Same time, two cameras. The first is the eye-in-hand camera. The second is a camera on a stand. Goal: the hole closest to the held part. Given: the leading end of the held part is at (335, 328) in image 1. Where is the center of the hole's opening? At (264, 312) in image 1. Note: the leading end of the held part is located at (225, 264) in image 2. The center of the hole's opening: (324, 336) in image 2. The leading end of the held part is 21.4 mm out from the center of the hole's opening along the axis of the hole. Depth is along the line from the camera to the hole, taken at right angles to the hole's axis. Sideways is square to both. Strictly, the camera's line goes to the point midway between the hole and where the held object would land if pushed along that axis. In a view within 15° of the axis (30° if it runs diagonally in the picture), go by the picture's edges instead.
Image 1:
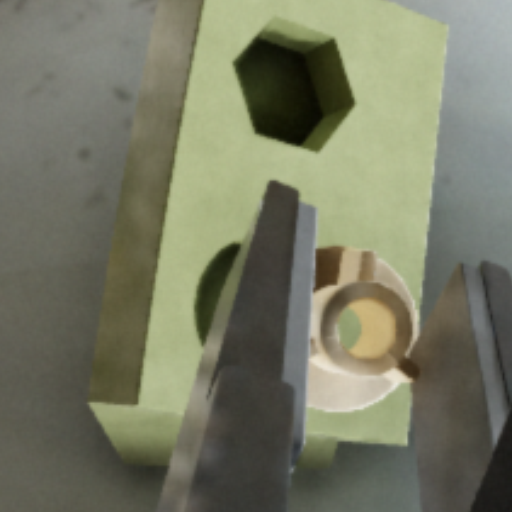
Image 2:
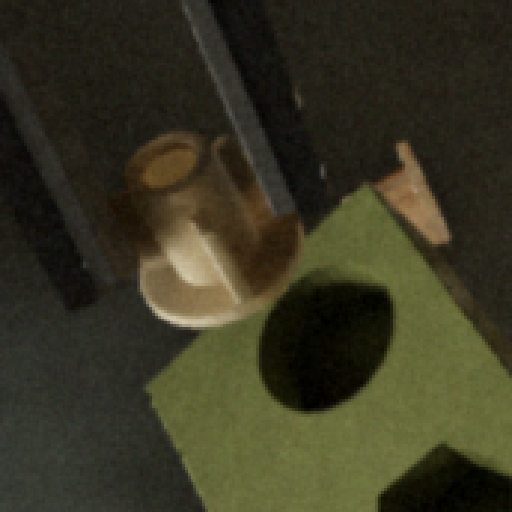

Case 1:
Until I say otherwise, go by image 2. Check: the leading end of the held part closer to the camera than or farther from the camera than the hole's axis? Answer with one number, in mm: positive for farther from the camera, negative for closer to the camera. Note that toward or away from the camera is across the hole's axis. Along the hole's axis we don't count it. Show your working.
Image 2: leading end at (225, 264), hole at (324, 336)
Image 1: leading end at (335, 328), hole at (264, 312)
Let g be the gap along the axis, d the offset away from image 2's camera, and s the offset downward in image 2
s ≈ -0.1 mm
In image 2 it looks 16.9 mm out along the axis: 0.67 g + 0.75 d = 16.9
In image 1 it looks 3.6 mm across the axis (down is positive): 1.0 d = 3.6
Solving: g = 21.2 mm, d = 3.6 mm
So: 3.6
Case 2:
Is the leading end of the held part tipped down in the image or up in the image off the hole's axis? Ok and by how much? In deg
19° down
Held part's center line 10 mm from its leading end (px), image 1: (351, 328)
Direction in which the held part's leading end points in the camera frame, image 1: [-0.34, 0.19, 0.92]
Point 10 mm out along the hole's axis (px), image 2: (286, 309)
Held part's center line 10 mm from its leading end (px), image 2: (195, 212)
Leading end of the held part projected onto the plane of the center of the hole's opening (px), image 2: (310, 326)
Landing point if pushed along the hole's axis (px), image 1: (266, 334)
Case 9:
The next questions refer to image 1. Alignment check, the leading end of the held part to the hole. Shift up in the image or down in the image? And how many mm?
3.6 mm up
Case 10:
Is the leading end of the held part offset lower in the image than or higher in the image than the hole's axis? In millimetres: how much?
3.6 mm lower
